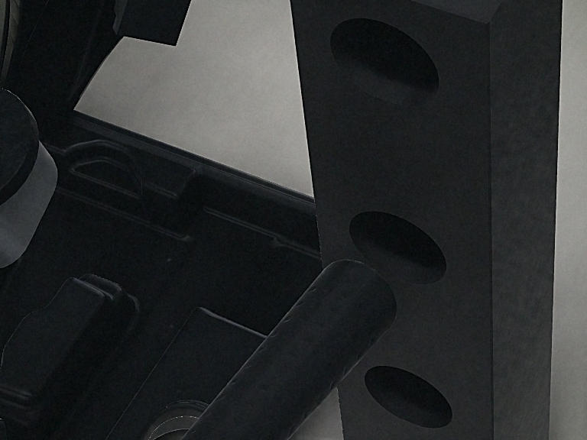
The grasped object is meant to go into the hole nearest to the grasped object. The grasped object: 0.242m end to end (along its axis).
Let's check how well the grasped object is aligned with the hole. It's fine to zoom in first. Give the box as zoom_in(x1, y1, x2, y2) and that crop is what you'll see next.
zoom_in(257, 110, 587, 440)
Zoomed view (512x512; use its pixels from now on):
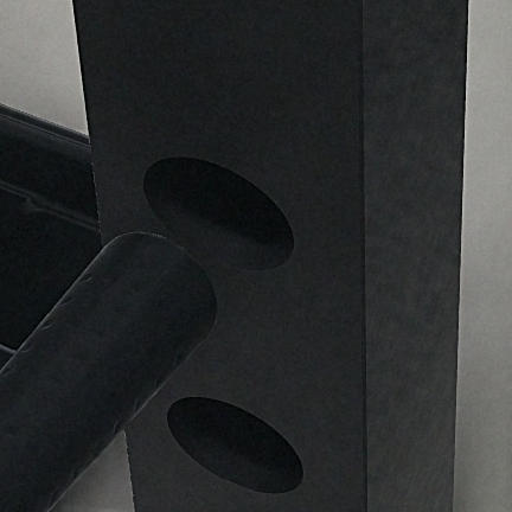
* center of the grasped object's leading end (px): (163, 283)
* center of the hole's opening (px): (218, 214)
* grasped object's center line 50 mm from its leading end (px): (4, 463)
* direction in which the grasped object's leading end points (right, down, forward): [0.51, -0.53, 0.67]
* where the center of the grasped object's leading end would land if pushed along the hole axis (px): (197, 225)
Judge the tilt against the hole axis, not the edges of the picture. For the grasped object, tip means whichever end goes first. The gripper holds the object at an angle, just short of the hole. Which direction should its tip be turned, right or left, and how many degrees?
Left, 8 degrees
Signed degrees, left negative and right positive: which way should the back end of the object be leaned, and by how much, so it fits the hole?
+8°
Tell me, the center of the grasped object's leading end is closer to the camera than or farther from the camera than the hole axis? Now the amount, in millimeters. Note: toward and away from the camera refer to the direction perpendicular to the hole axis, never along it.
farther, 6.3 mm
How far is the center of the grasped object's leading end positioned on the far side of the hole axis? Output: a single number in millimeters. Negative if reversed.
+6.3
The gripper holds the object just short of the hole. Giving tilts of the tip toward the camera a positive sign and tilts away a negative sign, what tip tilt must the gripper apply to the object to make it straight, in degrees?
+13°
